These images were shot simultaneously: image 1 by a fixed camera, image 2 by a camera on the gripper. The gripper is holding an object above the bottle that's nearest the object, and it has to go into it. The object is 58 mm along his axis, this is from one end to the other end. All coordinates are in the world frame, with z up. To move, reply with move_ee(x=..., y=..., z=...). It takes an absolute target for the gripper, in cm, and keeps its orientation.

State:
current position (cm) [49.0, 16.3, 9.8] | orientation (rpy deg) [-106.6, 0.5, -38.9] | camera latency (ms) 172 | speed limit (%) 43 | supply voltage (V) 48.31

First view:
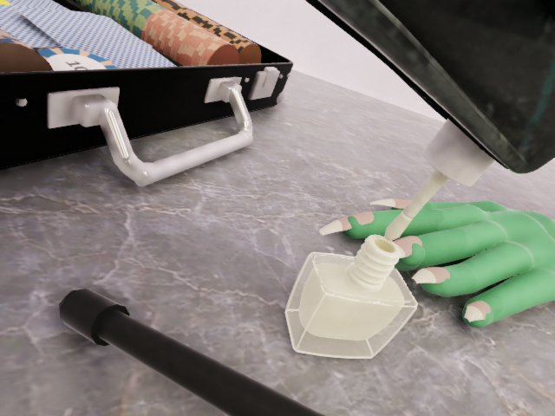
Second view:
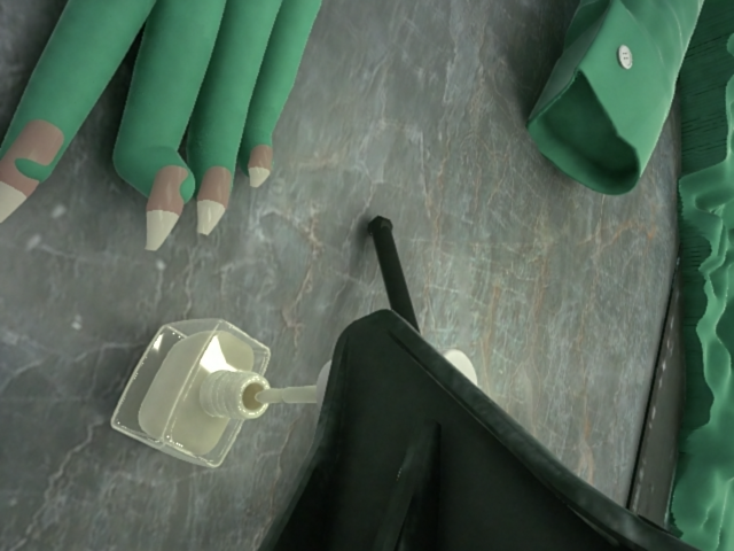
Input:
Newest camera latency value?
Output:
172 ms
